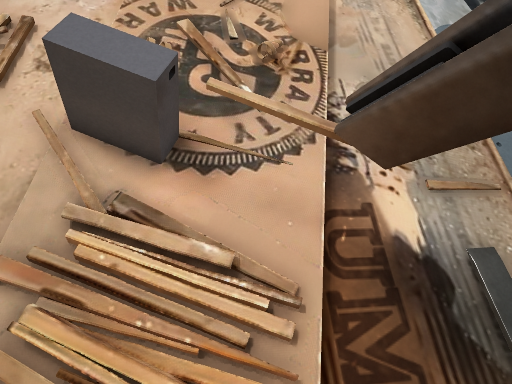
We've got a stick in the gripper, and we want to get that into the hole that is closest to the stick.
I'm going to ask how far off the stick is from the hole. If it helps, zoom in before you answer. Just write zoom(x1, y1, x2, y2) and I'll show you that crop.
zoom(150, 30, 290, 170)
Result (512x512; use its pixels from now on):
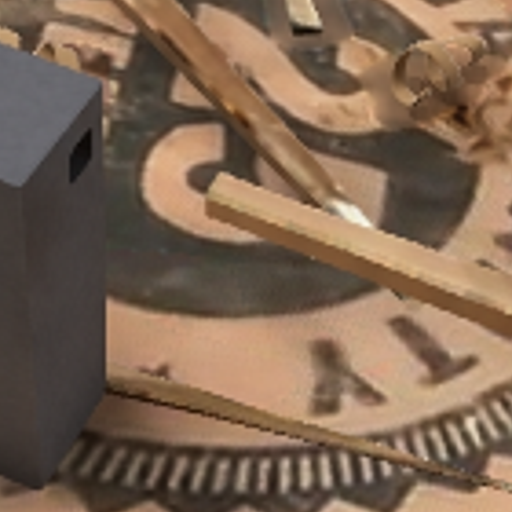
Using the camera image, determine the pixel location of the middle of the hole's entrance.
x=81, y=155
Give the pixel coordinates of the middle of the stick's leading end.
x=213, y=194
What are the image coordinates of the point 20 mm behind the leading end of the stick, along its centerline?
x=362, y=250
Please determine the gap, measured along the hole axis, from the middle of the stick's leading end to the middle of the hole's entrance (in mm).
20.7
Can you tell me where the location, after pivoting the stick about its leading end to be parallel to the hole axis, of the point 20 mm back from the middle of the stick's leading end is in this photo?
x=362, y=250
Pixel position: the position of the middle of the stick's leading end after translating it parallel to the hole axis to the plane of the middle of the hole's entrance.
x=62, y=137
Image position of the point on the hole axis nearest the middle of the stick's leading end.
x=226, y=210
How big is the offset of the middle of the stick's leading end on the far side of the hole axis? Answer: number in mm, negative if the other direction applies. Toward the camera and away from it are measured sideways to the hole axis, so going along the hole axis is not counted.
-8.1
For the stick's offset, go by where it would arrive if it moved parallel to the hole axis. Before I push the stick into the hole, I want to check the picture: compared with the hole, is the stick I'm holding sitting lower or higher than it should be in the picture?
higher
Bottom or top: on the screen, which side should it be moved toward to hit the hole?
bottom
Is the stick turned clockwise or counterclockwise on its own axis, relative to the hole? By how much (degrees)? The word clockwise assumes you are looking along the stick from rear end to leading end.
Can't tell exactly from this view: somewhere between 29 deg clockwise and 6 deg counterclockwise. A closer look or another angle would help.
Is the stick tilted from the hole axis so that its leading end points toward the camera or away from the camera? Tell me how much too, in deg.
1 deg away
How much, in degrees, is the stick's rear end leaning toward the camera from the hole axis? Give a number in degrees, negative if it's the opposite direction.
1
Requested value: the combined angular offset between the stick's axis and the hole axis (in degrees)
1
